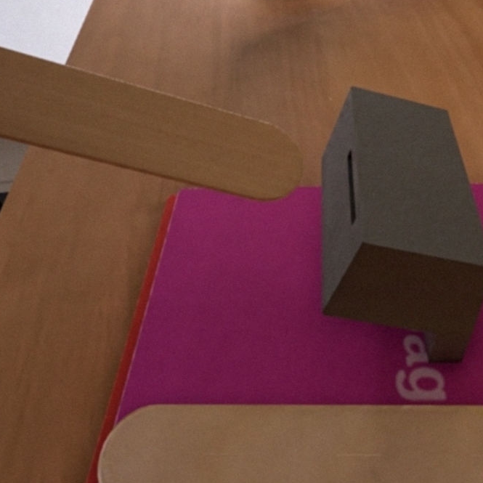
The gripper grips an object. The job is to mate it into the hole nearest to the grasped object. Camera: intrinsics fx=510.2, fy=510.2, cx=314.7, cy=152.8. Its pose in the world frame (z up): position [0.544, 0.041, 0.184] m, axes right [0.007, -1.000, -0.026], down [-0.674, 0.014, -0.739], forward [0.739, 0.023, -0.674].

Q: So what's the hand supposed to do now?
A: Tilt the object's tail end 3° down in the image and 3° away from the camera, pivoting on its leading end. Turn it 12° counterclockwise, as seen from its tail end. Move the object 1.0 mm down in the image and 3.3 mm toward the camera. Then push it straight in.

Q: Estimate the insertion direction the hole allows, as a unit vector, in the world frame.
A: [0.00, -0.95, -0.31]

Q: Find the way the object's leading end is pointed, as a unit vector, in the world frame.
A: [0.00, -0.92, -0.38]

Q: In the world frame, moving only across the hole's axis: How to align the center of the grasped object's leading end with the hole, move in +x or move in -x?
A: -x

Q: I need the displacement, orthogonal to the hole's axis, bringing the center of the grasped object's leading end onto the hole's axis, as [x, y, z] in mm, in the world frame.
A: [-3.1, -0.5, 1.5]

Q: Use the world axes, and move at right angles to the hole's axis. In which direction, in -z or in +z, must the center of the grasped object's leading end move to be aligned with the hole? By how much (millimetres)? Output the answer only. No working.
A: 1.5 mm +z

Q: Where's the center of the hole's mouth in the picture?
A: [351, 185]

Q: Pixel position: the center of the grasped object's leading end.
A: [302, 171]

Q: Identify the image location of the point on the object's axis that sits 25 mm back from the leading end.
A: [216, 147]

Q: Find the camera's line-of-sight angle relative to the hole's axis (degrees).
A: 75

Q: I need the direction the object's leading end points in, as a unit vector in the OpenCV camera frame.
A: [0.93, 0.27, 0.24]

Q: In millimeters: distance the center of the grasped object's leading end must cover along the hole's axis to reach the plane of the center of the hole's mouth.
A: 13.9 mm

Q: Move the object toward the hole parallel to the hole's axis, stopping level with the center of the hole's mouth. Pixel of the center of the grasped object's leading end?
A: [349, 181]

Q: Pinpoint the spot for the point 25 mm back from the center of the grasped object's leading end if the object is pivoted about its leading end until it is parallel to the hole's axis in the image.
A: [215, 152]
